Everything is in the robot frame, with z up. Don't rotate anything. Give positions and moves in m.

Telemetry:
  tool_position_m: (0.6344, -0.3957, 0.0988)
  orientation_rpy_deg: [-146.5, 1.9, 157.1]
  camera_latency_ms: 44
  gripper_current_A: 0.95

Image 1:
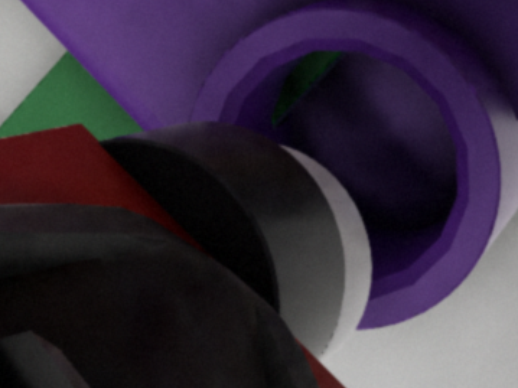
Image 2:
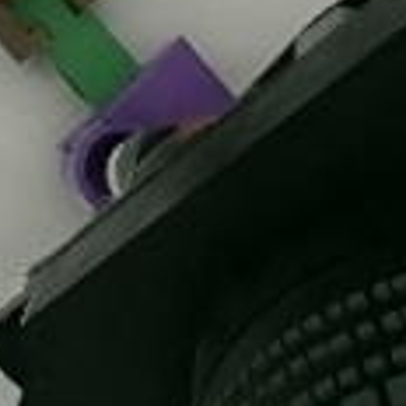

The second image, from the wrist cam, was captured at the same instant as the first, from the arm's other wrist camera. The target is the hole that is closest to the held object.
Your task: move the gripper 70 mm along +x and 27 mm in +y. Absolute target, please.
(0.7044, -0.3687, 0.0988)
